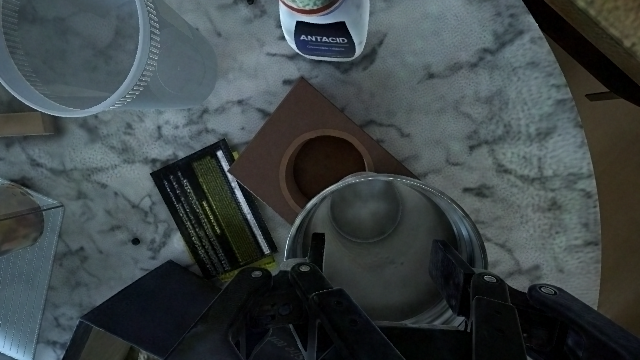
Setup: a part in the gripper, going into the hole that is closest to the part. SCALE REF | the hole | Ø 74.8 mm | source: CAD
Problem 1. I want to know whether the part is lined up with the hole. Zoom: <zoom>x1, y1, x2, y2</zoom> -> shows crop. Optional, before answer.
<zoom>260, 60, 500, 300</zoom>
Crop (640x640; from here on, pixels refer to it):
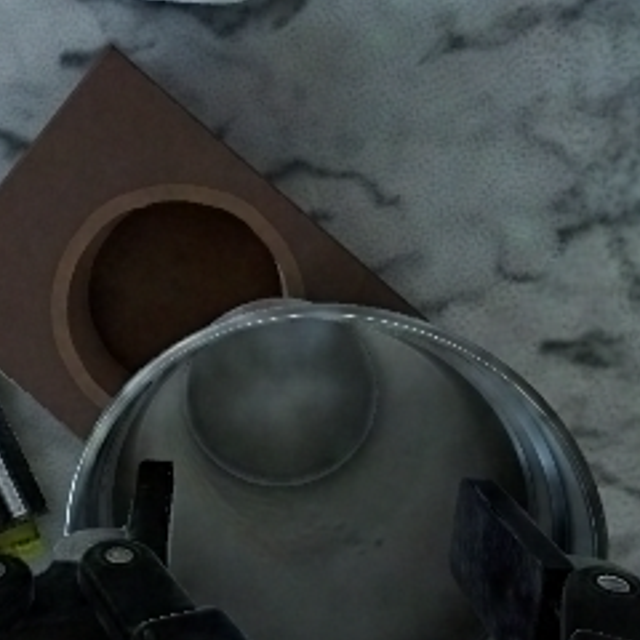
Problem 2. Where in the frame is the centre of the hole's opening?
[176, 312]
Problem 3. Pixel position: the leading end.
[280, 391]
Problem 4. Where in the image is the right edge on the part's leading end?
[376, 393]
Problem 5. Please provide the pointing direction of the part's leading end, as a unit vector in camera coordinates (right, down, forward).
[0.08, -0.18, 0.98]
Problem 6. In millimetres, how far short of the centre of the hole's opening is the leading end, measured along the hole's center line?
Hard to tell when looking along the axis: about 0 to 7 mm. A look from the side would help.
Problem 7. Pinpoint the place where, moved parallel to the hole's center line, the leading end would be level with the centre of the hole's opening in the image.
[280, 390]
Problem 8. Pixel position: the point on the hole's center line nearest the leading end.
[176, 312]
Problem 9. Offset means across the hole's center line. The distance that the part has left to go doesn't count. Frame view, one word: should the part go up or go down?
up
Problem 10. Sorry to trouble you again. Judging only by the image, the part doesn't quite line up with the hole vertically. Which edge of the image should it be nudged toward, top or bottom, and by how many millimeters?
Top, 26.1 mm
